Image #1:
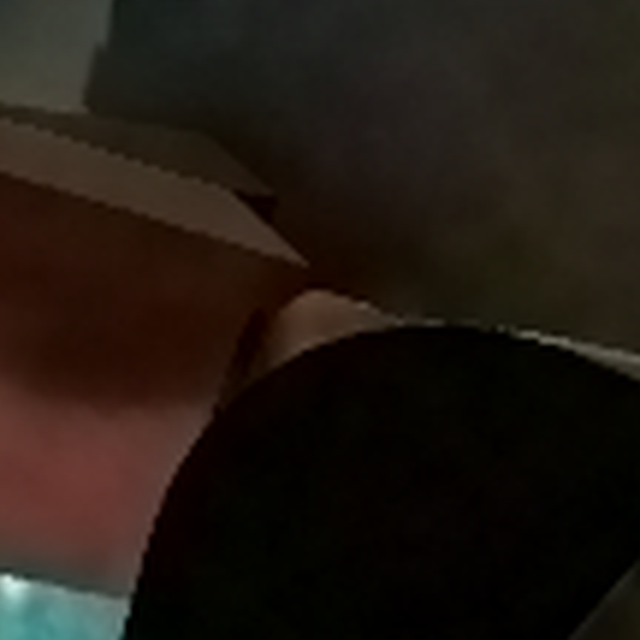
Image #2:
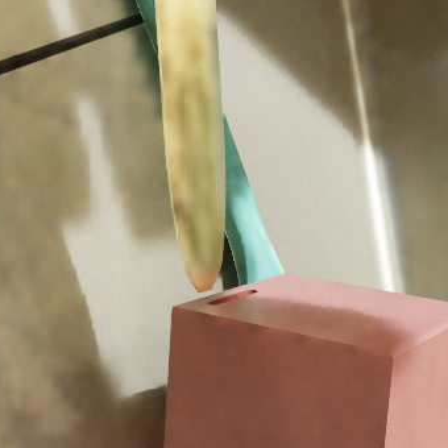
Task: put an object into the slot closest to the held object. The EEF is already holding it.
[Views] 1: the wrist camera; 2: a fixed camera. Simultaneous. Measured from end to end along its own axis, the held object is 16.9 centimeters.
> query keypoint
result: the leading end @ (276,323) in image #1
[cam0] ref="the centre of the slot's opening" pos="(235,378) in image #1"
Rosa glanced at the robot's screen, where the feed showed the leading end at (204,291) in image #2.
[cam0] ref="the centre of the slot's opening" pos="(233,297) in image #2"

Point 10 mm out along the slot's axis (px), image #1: (263,414)
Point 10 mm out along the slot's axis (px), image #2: (236,242)
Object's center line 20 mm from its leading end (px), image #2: (198,175)
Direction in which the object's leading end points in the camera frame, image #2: [0.05, 1.00, 0.05]
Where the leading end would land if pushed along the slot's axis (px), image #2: (204,302)
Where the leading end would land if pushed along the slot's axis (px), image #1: (271,317)
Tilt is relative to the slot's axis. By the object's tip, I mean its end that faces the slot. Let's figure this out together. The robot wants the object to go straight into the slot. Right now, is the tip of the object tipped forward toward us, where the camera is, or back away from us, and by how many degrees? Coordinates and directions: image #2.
Forward toward us, 8 degrees.
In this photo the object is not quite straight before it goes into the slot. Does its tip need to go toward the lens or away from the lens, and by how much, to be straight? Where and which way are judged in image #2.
Away from the lens, 8°
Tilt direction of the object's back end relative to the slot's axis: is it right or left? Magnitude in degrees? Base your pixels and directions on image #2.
7 degrees left
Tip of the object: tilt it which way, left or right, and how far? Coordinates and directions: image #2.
7° to the left
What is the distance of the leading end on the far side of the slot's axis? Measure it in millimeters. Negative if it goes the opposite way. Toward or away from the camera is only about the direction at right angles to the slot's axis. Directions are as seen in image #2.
-6
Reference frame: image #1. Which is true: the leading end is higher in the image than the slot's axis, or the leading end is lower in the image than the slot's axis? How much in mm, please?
6 mm higher
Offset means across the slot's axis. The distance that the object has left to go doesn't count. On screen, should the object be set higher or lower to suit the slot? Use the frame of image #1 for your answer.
lower
